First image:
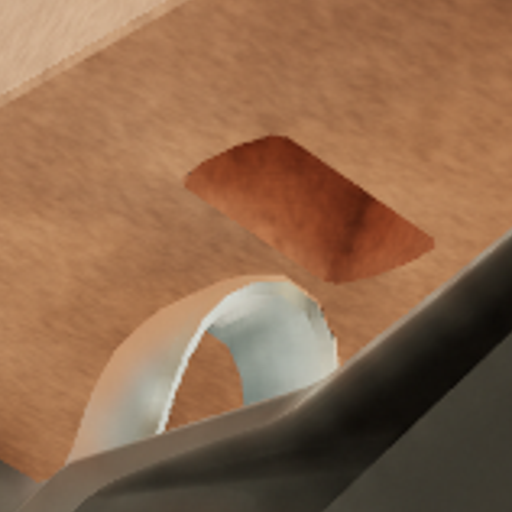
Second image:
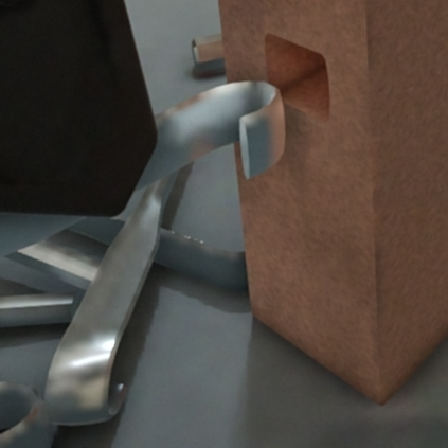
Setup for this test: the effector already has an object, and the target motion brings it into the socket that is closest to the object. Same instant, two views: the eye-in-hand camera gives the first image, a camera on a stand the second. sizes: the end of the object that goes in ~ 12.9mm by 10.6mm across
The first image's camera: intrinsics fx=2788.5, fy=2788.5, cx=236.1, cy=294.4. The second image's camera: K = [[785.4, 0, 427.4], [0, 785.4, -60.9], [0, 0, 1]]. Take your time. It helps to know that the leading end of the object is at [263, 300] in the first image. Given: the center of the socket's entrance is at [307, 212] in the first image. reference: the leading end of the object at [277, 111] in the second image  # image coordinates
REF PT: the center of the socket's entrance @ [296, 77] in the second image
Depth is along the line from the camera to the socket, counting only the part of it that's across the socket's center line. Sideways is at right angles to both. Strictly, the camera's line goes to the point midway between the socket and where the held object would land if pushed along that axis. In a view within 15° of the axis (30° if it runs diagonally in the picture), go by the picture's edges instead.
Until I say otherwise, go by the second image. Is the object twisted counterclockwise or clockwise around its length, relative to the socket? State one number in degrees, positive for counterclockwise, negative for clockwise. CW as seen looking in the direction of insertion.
1
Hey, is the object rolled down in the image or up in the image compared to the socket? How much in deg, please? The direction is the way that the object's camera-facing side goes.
up, 1°
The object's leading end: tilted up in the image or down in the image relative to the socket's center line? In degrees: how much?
down, 4°
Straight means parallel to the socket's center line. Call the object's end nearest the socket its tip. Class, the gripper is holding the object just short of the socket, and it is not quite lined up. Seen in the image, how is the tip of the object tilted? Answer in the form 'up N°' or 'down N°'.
down 4°
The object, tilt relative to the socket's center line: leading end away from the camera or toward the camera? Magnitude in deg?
toward, 2°
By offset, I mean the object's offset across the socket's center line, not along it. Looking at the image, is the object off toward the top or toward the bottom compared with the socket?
It's off toward the bottom of the image.
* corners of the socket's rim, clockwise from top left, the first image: [169, 177], [274, 127], [447, 248], [337, 290]
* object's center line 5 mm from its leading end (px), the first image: [236, 361]
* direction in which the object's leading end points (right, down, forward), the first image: [0.36, -0.79, 0.50]
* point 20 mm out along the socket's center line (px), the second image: [195, 133]
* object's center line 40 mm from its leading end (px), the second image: [18, 239]
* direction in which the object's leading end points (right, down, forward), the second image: [0.66, -0.23, 0.72]
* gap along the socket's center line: 5.5 mm
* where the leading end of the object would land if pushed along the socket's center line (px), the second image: [302, 97]
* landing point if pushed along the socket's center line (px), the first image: [289, 232]
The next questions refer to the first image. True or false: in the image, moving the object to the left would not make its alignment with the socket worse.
False
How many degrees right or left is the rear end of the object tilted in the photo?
3° left.
